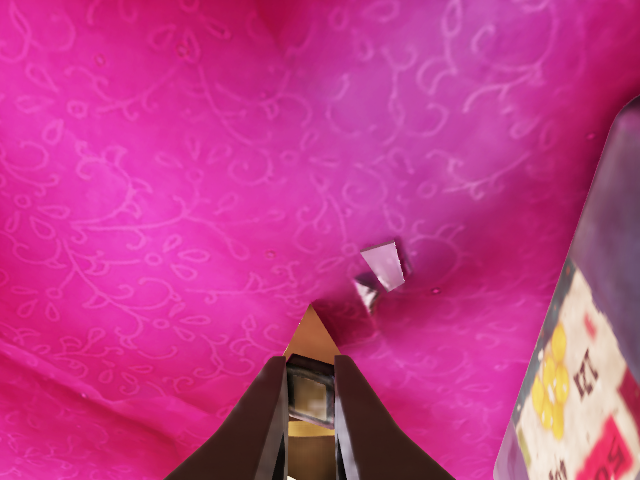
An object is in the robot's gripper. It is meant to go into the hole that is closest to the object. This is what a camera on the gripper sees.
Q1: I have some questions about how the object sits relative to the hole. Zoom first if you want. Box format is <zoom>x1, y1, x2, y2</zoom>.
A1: <zoom>230, 340, 360, 470</zoom>
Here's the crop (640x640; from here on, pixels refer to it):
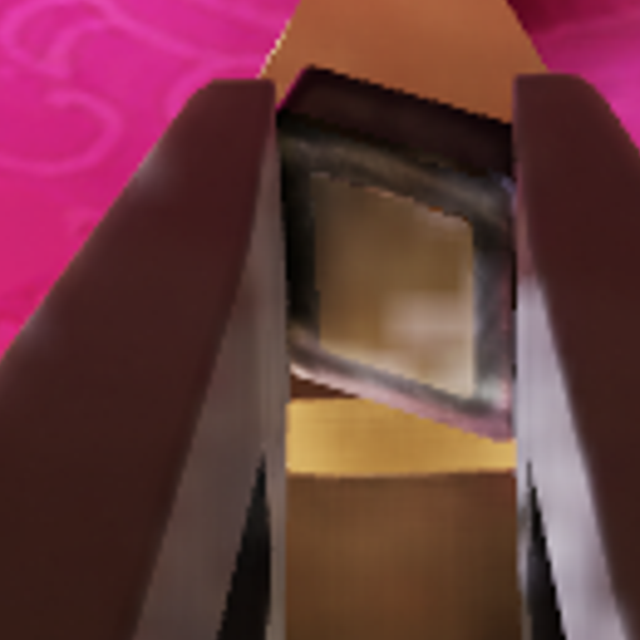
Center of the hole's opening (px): (417, 434)
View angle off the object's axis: 39.5 degrees
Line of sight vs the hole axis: 37.4 degrees
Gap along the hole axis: 2.2 mm
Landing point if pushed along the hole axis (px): (412, 420)
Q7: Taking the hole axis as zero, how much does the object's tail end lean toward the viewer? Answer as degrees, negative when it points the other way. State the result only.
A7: -1.2
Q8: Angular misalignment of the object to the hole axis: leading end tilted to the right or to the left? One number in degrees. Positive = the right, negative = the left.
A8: +0.4
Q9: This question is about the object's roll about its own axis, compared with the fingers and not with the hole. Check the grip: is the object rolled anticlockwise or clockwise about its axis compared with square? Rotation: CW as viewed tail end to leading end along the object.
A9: Clockwise
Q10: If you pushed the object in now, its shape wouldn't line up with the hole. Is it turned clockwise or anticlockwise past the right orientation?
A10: It's turned clockwise past it.
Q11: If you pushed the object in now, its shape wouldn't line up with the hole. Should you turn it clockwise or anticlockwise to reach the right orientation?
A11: Turn it anticlockwise.
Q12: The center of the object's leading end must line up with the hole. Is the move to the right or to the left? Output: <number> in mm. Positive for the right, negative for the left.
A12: +0.2
